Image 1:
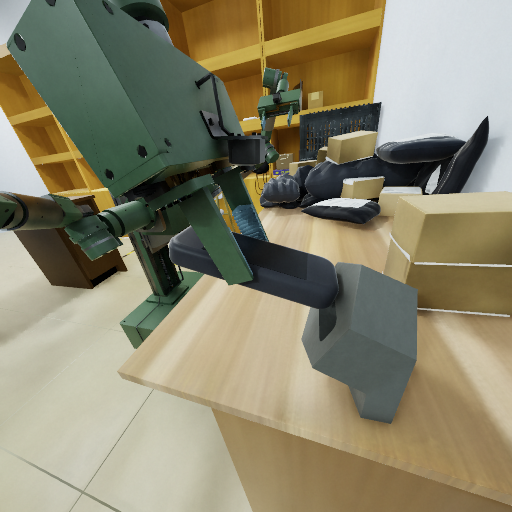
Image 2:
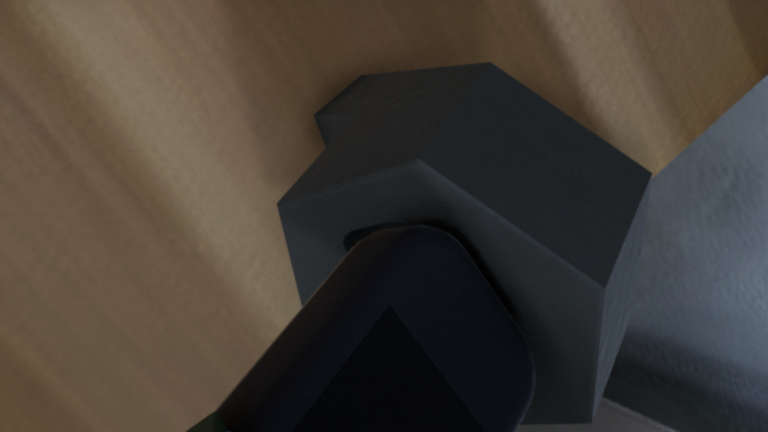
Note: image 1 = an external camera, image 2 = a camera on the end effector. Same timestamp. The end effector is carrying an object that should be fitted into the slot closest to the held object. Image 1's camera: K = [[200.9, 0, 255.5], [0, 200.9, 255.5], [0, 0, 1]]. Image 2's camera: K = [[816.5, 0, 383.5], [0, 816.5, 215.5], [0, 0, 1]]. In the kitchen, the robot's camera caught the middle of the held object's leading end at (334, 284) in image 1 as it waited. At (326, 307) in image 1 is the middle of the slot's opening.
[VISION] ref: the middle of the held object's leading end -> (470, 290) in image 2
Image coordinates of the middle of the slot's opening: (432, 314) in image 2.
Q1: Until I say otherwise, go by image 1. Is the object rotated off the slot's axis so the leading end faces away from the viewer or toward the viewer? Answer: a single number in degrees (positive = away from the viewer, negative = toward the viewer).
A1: -4

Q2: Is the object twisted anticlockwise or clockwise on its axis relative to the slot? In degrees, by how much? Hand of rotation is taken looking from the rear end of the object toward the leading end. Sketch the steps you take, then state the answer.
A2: Across its leading end, its midline runs from (330, 292) to (338, 276)
Matched to the slot, that would run from (330, 292) to (338, 276)
So it's rolled about 0°
Answer: 0°

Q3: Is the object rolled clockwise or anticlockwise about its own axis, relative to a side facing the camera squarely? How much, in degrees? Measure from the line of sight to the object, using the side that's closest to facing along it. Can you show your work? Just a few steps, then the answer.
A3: Across its leading end, its midline runs from (330, 292) to (338, 276)
Square to the camera, that would run from (331, 294) to (336, 274)
So it's rolled about 33° clockwise
Answer: clockwise, 33°

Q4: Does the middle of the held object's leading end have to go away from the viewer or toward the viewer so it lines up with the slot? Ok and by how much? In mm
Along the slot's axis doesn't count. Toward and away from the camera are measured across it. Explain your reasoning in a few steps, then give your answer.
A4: Image 1: leading end at (334, 284), slot at (326, 307)
Image 2: leading end at (470, 290), slot at (432, 314)
Let g be the gap along the axis, d the offset away from image 1's camera, and s the offset downward in image 1
s ≈ -23.1 mm
In image 1 it looks 1.6 mm out along the axis: 0.94 g + 0.35 d + 0.02 s = 1.6
In image 2 it looks 5.4 mm across the axis (right is positive): -1.0 d - 0.05 s = 5.4
Solving: g = 3.8 mm, d = -4.2 mm
Answer: away, 4.2 mm
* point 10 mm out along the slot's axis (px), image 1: (316, 303)
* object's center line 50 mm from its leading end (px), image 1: (283, 269)
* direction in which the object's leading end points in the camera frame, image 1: [0.95, 0.28, -0.11]
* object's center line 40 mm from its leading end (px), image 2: (388, 407)
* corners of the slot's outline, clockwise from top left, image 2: (334, 235), (408, 216), (528, 391), (451, 395)
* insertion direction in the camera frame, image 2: [0.45, -0.61, 0.65]
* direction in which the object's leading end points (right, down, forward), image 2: [0.54, -0.65, 0.53]
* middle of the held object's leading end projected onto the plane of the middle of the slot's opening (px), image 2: (475, 280)
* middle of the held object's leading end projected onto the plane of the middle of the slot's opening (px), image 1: (337, 286)

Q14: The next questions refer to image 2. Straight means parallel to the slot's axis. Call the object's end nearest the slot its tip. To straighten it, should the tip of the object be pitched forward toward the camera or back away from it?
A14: The tip should be pitched back away from the camera.

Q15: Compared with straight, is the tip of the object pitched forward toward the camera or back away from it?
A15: The tip is pitched forward toward the camera.
